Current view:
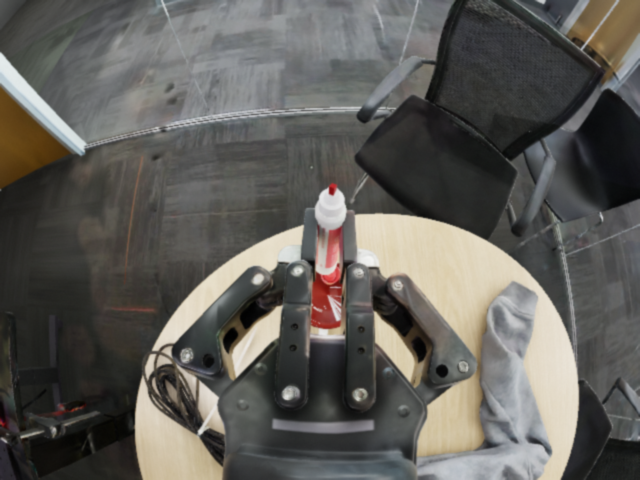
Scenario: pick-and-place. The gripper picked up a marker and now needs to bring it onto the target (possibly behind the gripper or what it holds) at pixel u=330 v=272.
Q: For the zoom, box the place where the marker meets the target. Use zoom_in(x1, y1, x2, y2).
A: zoom_in(290, 210, 390, 310)
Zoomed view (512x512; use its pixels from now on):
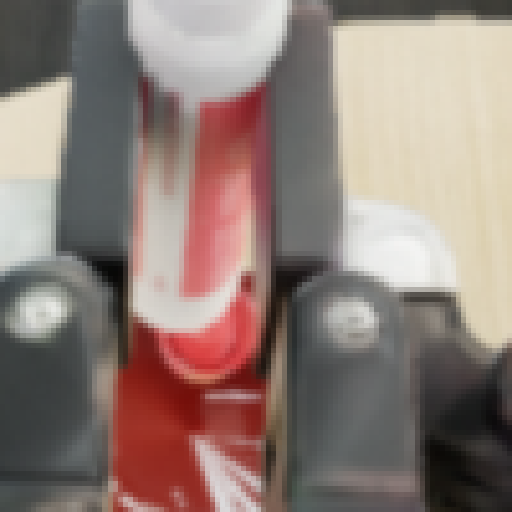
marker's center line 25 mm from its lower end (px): [185, 222]
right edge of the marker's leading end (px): [236, 280]
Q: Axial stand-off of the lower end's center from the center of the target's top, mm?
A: Can't tell exactly when looking along the axis: about 31 to 59 mm. A look from the side would settle it.
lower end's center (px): [179, 279]
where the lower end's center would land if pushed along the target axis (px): [174, 321]
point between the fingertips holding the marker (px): [201, 49]
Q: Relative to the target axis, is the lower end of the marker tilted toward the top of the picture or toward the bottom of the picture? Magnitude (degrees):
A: 7.2° down
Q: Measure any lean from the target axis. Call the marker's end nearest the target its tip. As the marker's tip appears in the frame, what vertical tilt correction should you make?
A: Tip tilted up
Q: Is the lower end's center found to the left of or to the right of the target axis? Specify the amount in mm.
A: 6.2 mm left
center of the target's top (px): [208, 320]
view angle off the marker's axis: 19.2°
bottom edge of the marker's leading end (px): [179, 334]
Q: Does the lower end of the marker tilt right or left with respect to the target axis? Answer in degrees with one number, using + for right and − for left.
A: -0.5
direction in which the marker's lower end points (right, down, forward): [-0.02, 0.41, 0.91]
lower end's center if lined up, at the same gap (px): [218, 279]
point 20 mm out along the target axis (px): [213, 298]
